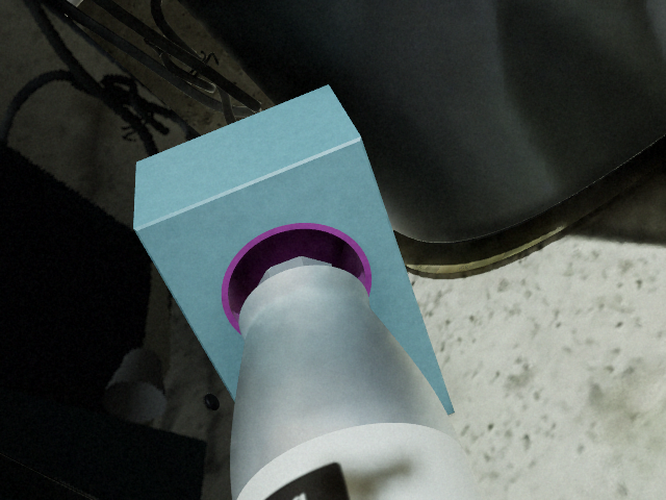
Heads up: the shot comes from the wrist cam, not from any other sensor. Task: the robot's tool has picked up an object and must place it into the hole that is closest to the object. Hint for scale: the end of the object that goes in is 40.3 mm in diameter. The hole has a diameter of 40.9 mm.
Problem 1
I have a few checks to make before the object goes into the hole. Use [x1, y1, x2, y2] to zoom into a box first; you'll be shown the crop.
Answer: [140, 120, 520, 500]
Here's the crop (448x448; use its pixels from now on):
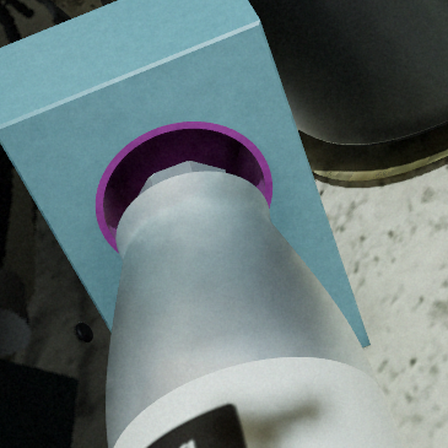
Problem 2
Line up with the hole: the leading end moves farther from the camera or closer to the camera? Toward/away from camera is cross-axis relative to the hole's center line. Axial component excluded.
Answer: Farther
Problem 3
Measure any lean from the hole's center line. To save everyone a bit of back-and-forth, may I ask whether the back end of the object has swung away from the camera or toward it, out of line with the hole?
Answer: Away
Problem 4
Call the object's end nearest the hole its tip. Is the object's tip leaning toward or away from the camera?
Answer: It's leaning toward the camera.
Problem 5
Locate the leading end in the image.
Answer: (185, 199)
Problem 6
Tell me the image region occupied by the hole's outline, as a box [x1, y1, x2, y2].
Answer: [103, 128, 265, 265]
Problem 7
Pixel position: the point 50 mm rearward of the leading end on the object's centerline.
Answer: (230, 371)
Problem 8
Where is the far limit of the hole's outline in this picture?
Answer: (203, 261)
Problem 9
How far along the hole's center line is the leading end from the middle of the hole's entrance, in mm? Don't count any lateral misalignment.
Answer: 5.7 mm
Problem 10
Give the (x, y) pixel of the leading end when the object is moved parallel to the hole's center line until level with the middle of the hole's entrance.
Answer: (181, 187)
